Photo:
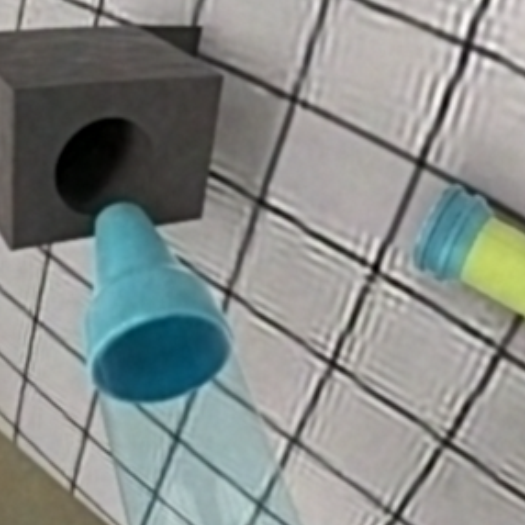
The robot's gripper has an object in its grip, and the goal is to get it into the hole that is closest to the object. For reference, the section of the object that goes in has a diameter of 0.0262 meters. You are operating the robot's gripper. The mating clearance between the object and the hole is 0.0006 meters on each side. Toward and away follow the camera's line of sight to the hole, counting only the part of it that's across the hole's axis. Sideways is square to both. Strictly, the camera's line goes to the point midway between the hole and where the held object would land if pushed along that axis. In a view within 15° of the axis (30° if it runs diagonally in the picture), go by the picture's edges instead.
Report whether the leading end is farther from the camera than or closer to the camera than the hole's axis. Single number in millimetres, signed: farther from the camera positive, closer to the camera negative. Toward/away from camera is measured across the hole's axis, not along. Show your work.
Leading end at (119, 219), hole at (105, 167)
Gap along the axis ≈ 8.6 mm
Pushed straight in, it lands at (105, 204)
Its miss has a component of 26.9 px farther from the camera
Scale that way ≈ 3.13 px/mm
Offset = 26.9 / 3.13 = 8.6 mm
Answer: 8.6
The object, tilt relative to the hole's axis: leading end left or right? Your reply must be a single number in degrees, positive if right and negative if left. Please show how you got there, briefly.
Leading end at (119, 219)
50 mm back along its center line: (168, 378)
If it were straight, that would be at (225, 336)
The difference has a component of 71.2 px left
At about 4.91 px/mm, that's 71.2 / 4.91 = 14.5 mm
Its tail end leans asin(14.5 / 50) = 17° that way, so its leading end points right
Answer: 17
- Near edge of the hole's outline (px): (73, 134)
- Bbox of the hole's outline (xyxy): [54, 116, 153, 215]
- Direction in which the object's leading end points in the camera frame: [-0.23, -0.72, 0.66]
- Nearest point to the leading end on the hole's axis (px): (119, 182)
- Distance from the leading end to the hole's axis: 10.7 mm
